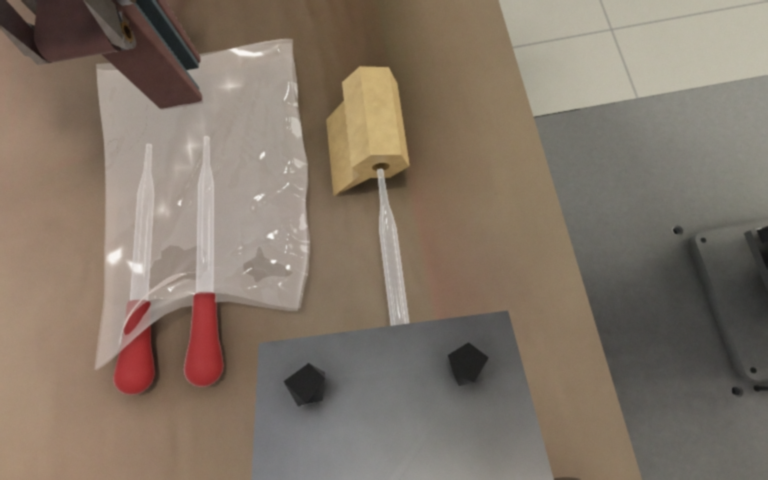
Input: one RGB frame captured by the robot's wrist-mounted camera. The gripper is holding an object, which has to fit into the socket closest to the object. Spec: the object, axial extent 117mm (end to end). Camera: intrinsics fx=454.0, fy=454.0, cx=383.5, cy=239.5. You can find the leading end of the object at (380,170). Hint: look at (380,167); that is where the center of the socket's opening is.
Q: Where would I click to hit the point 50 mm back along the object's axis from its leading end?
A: (395,287)
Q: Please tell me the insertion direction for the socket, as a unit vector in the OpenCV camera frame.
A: [-0.12, -0.95, 0.28]
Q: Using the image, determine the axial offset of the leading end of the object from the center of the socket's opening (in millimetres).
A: 1.4 mm
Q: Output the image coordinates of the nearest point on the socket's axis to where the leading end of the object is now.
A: (381,170)
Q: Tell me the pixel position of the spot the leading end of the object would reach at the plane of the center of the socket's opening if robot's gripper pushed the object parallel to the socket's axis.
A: (379,167)
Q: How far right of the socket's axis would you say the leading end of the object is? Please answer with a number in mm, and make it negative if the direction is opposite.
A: -0.5
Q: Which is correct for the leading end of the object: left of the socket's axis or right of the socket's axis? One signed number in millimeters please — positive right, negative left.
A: -0.5
